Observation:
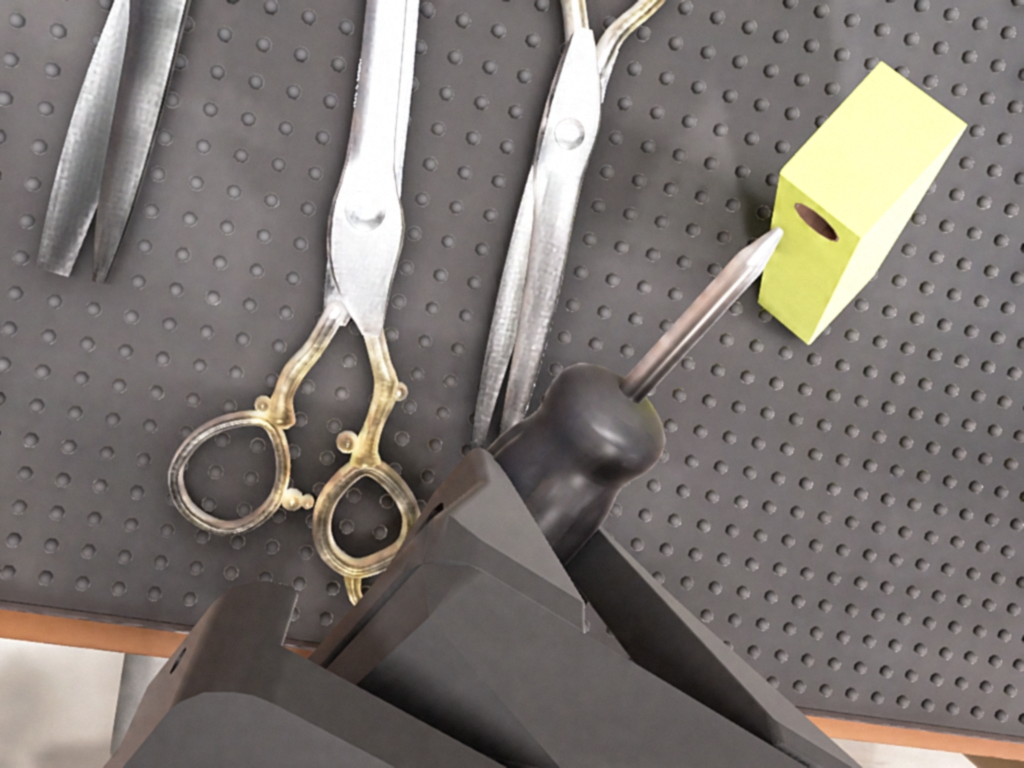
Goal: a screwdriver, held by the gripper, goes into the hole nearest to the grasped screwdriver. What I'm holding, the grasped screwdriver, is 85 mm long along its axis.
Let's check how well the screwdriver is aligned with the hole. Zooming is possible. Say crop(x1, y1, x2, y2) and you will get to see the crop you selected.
crop(630, 150, 870, 390)
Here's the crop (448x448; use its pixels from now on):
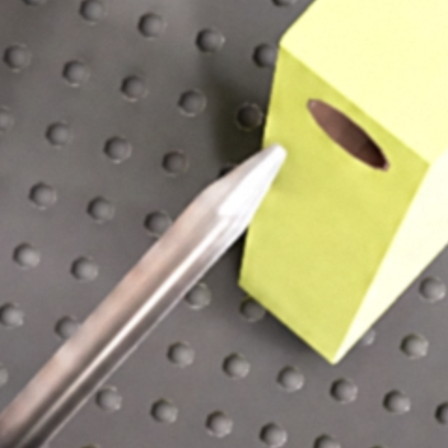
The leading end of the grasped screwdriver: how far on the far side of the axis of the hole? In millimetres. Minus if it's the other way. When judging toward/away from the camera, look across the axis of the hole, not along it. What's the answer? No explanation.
-3.8
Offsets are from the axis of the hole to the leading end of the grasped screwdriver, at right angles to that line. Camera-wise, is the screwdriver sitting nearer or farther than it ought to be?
nearer
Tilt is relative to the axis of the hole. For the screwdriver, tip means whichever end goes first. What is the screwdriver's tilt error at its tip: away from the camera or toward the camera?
The tip is off by 20° toward the camera.
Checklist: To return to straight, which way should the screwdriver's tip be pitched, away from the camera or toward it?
The tip should be pitched 20° away from the camera.
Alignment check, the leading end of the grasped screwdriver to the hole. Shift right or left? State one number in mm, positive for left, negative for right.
-3.5
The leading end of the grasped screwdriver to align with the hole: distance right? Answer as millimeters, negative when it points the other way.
3.5
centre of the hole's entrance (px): (347,135)
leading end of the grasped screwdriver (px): (281,146)
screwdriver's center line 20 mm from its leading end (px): (124,318)
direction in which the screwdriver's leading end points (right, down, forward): [0.60, -0.70, -0.38]
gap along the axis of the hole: 5.4 mm
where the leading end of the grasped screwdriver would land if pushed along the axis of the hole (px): (325,99)
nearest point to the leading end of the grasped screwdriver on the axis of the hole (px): (304,181)
